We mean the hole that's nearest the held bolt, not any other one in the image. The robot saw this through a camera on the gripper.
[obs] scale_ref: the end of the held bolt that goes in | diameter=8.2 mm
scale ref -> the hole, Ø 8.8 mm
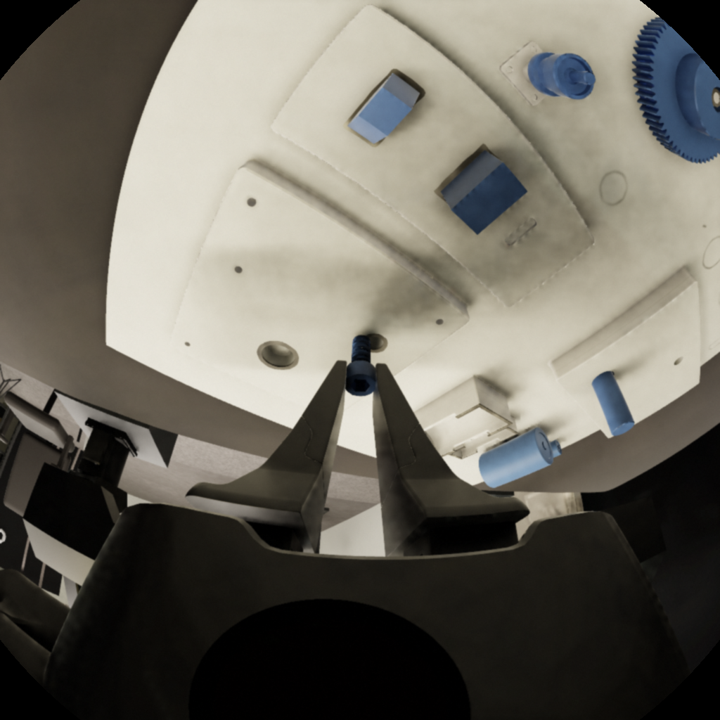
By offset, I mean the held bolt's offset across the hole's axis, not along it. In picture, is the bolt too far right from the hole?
No

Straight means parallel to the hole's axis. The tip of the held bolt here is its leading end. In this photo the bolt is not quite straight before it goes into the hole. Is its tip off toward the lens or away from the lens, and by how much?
Away from the lens, 8°

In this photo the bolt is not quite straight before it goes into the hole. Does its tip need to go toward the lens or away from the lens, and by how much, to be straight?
Toward the lens, 8°

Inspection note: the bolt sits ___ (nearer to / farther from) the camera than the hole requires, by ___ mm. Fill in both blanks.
Nearer to, 2 mm

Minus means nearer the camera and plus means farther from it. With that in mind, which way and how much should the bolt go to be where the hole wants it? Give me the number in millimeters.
+2 mm
